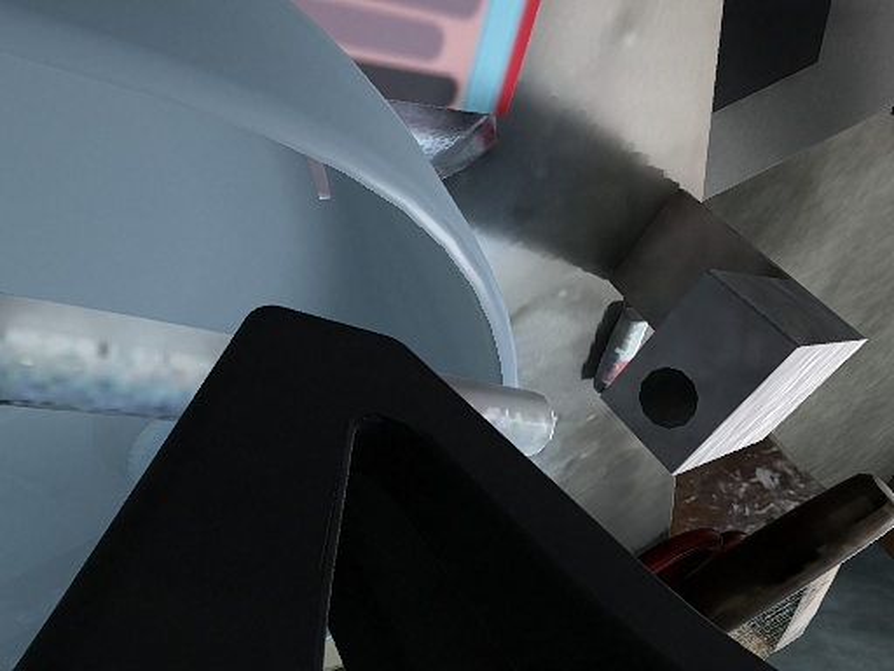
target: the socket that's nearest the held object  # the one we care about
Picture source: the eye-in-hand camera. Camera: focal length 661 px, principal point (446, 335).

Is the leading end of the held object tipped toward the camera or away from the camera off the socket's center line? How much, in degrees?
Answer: 7 deg toward

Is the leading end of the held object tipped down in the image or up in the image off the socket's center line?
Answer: down
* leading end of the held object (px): (537, 424)
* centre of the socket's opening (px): (667, 397)
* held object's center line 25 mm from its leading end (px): (348, 397)
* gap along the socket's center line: 34.4 mm
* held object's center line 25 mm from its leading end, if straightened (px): (371, 457)
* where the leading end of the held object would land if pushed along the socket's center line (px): (667, 398)
